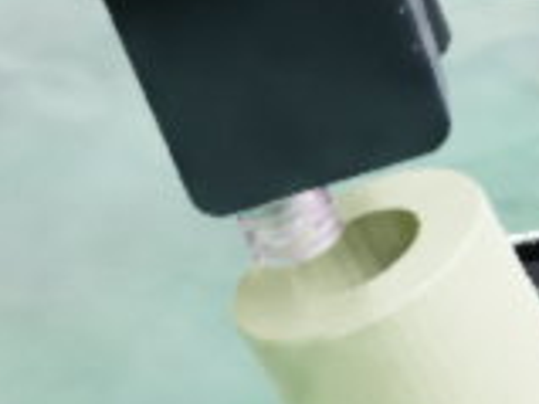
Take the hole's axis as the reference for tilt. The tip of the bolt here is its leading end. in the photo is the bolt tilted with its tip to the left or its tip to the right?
left
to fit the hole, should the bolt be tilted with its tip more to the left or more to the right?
right
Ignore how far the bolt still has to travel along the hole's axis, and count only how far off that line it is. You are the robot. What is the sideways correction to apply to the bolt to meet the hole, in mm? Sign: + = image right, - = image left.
+4 mm
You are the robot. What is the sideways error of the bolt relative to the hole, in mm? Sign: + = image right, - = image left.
-4 mm
